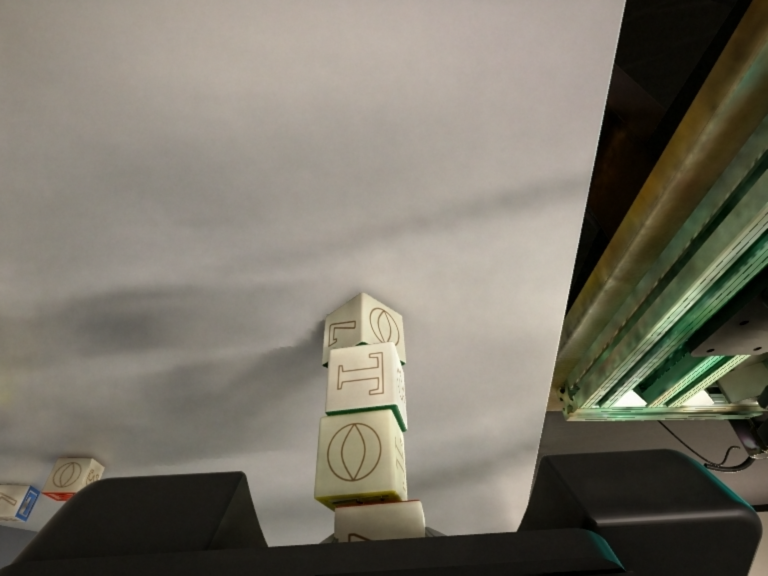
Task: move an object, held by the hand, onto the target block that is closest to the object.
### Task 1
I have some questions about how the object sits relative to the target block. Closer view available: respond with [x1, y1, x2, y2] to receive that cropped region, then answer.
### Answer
[260, 376, 460, 576]
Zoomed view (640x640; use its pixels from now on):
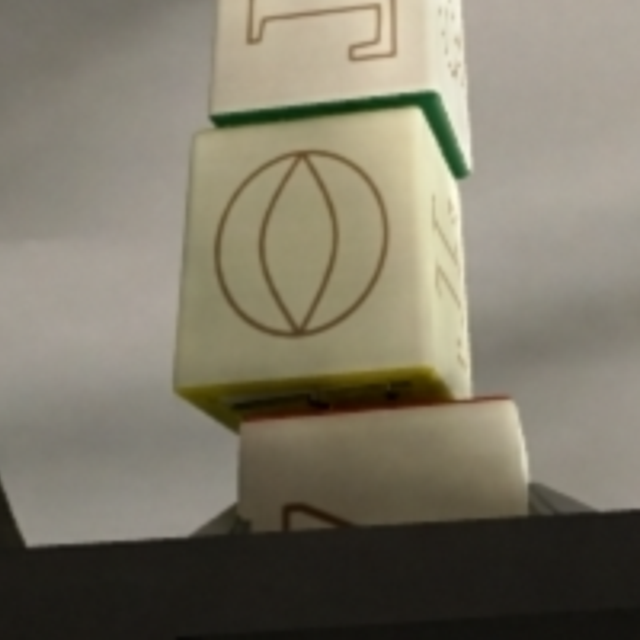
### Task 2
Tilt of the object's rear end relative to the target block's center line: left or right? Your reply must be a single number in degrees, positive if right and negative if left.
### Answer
1
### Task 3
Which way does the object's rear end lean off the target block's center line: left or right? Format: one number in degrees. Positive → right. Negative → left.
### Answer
1
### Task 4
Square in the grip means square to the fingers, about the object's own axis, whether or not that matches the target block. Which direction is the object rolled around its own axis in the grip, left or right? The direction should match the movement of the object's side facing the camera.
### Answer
left
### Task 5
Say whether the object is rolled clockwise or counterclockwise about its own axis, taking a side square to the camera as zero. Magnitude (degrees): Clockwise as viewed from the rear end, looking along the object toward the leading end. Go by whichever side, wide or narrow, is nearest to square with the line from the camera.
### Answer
6° counterclockwise
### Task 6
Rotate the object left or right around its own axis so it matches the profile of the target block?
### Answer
left
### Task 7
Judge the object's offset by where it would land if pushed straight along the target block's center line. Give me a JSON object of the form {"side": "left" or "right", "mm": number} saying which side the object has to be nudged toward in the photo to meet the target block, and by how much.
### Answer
{"side": "left", "mm": 7.1}
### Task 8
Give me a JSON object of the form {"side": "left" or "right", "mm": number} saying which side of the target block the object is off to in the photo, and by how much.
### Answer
{"side": "right", "mm": 7.1}
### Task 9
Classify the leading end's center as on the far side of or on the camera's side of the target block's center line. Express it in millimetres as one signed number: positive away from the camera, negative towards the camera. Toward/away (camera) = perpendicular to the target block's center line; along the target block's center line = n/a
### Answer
-0.1
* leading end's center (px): x=391, y=431
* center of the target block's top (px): x=331, y=412
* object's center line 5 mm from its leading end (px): x=394, y=481
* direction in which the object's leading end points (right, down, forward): [-0.06, -0.76, 0.65]
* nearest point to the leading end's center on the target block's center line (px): x=331, y=434
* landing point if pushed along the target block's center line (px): x=391, y=410
